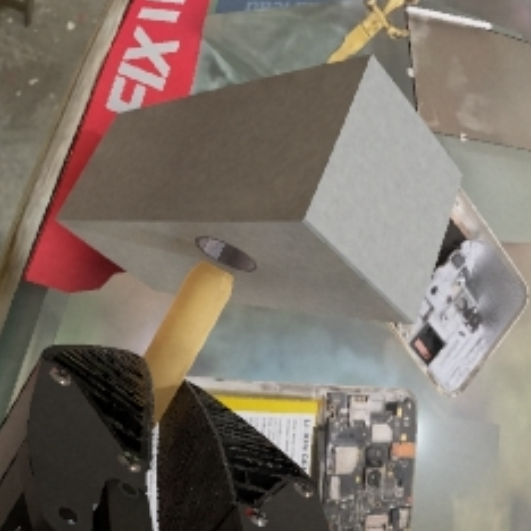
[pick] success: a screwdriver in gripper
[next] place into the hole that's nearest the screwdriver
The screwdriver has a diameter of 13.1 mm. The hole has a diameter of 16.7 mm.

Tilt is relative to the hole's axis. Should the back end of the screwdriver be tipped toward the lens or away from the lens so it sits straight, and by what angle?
Toward the lens, 13.8°

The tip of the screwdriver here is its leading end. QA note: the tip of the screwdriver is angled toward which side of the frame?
Right
